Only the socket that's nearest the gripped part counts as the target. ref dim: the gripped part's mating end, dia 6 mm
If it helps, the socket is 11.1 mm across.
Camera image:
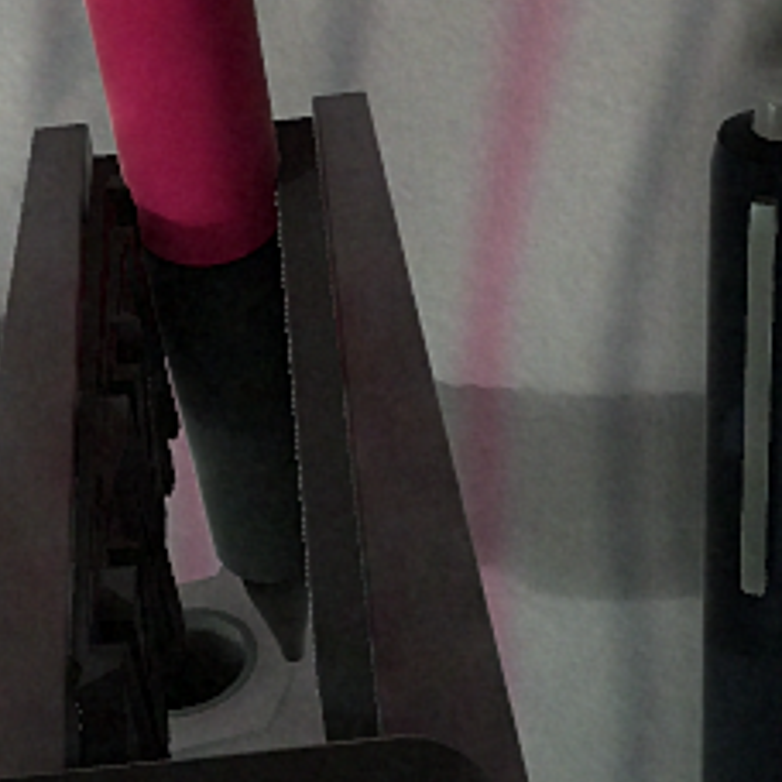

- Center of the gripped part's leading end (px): (293, 651)
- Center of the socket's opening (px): (182, 661)
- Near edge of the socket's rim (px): (190, 707)
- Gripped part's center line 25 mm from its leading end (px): (257, 462)
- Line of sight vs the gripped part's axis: 34°
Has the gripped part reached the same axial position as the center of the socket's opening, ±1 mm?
Yes
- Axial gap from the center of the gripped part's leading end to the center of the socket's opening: 0.7 mm
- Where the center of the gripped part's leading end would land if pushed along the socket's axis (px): (295, 657)
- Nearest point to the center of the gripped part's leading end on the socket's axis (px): (180, 655)
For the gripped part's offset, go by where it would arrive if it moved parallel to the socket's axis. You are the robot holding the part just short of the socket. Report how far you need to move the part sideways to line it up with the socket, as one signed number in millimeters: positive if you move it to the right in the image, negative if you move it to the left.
-9.3 mm
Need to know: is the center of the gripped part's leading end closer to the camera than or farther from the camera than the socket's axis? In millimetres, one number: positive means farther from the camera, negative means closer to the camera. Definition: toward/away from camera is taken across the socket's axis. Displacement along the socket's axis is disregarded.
-2.8
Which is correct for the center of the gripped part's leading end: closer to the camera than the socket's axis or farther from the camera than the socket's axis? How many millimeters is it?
2.8 mm closer
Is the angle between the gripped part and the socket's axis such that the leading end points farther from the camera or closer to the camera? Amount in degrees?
16° farther
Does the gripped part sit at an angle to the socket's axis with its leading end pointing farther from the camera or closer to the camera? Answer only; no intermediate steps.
Farther
